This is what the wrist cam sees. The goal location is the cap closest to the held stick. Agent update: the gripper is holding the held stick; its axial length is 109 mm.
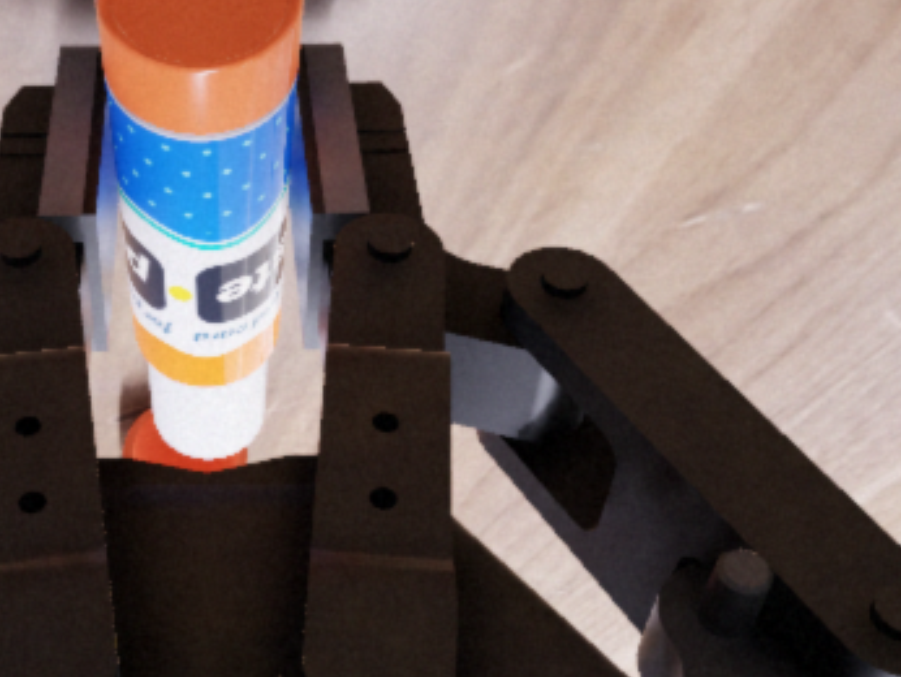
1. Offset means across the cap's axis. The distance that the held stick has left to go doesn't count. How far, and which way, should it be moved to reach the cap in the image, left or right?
4 mm left
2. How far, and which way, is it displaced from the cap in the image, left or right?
4 mm right
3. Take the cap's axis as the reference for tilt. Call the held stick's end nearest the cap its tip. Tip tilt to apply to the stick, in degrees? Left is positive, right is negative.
+3°
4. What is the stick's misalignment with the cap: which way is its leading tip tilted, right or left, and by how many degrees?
Right, 3 degrees
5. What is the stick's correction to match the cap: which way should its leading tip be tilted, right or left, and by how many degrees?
Left, 3 degrees
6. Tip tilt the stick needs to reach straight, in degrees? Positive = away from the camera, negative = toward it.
-4°
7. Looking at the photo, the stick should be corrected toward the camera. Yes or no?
No
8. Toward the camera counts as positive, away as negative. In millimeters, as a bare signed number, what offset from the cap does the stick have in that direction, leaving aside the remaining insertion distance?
4
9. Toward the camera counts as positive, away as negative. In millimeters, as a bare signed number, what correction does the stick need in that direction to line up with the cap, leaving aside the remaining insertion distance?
-4
